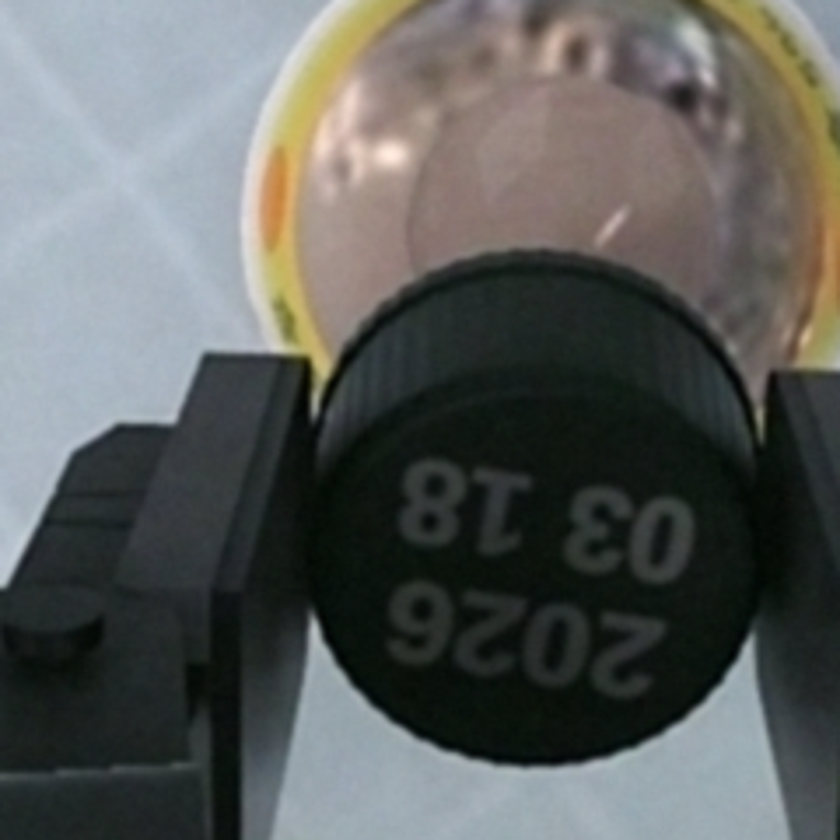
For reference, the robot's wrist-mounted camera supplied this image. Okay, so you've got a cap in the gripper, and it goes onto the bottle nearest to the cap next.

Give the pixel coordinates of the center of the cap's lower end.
(535, 451)

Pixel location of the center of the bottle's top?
(561, 230)

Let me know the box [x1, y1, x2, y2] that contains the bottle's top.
[407, 76, 716, 385]

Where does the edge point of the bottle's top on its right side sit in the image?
(719, 230)

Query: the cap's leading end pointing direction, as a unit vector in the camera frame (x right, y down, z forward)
[0.04, -0.32, 0.95]

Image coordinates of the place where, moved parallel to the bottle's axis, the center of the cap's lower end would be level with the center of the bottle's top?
(536, 417)

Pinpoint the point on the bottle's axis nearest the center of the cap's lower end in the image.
(564, 232)

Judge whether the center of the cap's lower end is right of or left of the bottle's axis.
Left

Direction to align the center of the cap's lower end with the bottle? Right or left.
Right

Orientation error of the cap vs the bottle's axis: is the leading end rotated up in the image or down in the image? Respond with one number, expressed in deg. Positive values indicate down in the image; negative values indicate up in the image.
-23

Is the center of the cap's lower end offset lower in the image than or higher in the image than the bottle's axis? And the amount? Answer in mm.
14.9 mm lower

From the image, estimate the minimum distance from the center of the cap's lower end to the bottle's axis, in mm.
15.1
